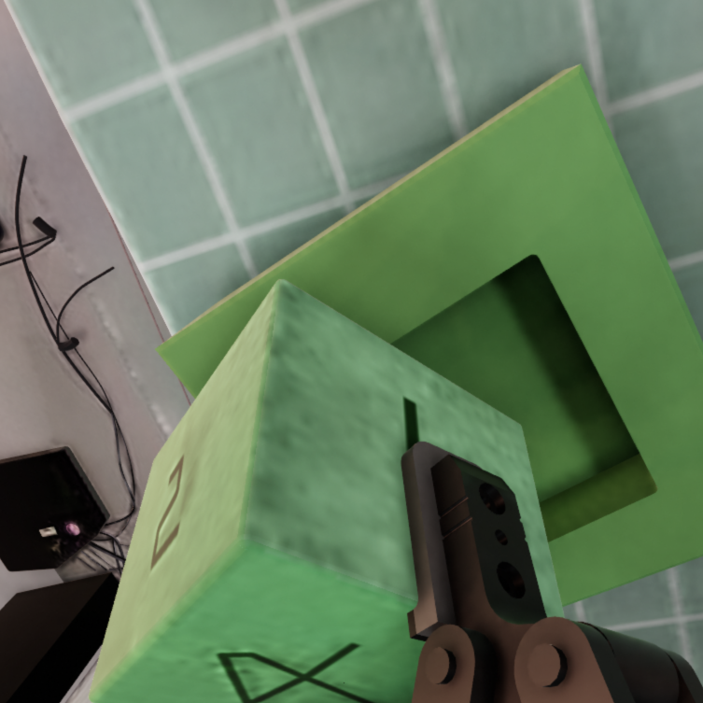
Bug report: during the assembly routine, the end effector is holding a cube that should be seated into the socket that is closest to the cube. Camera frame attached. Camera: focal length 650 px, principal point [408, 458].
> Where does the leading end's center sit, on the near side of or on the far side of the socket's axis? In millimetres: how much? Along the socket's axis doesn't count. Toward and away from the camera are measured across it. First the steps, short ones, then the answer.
Leading end at [337, 442], socket at [482, 446]
Gap along the axis ≈ 18.3 mm
Pushed straight in, it lands at [351, 411]
Its miss has a component of 2.6 px to the near side
Scale that way ≈ 3.17 px/mm
Offset = 2.6 / 3.17 = 0.8 mm
Answer: 0.8 mm to the near side
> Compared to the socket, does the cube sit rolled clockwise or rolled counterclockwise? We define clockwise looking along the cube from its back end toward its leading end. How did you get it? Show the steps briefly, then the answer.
Across its leading end, its midline runs from [201, 375] to [445, 495]
Matched to the socket, that would run from [232, 348] to [415, 512]
So it's rolled about 17° counterclockwise
Answer: counterclockwise
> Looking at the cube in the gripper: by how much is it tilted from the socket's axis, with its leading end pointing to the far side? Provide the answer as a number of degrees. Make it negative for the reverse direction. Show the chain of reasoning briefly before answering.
Leading end at [337, 442]
50 mm back along its center line: [331, 621]
If it were straight, that would be at [281, 564]
The difference has a component of 55.9 px to the far side
At about 3.78 px/mm, that's 55.9 / 3.78 = 14.8 mm
Its back end leans asin(14.8 / 50) = 17° that way, so its leading end points to the near side
Answer: -17
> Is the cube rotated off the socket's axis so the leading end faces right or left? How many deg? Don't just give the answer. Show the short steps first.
Leading end at [337, 442]
50 mm back along its center line: [331, 621]
If it were straight, that would be at [281, 564]
The difference has a component of 56.7 px right
At about 5.05 px/mm, that's 56.7 / 5.05 = 11.2 mm
Its back end leans asin(11.2 / 50) = 13° that way, so its leading end points left
Answer: 13 degrees left
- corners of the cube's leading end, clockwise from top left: [280, 273], [533, 429], [373, 548], [141, 454]
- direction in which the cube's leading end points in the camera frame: [-0.05, -0.75, 0.66]
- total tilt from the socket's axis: 22 degrees
